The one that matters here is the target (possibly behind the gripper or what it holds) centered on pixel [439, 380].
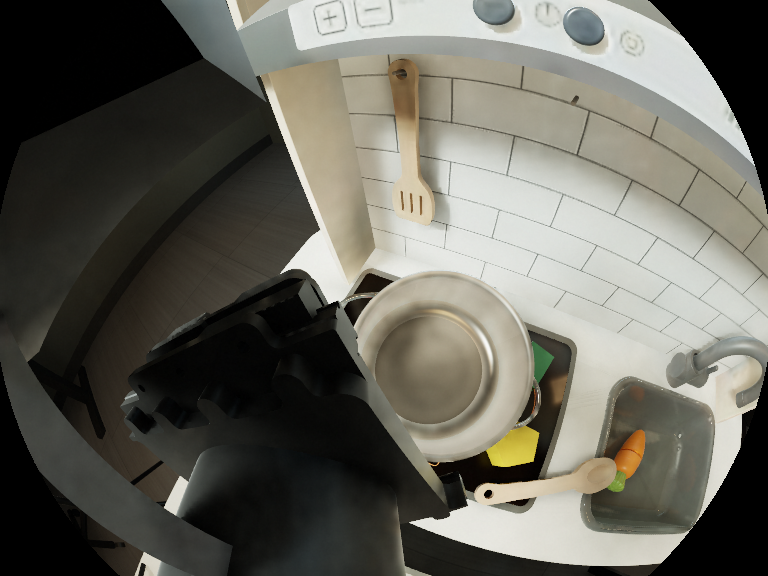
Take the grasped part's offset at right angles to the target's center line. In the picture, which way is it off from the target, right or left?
left

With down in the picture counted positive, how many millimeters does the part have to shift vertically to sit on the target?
-5.1 mm

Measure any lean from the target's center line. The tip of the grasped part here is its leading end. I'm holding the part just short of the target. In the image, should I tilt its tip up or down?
Down

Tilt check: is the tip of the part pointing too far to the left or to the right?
left

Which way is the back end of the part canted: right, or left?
It's canted right.

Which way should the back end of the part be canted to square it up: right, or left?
It should be canted left.
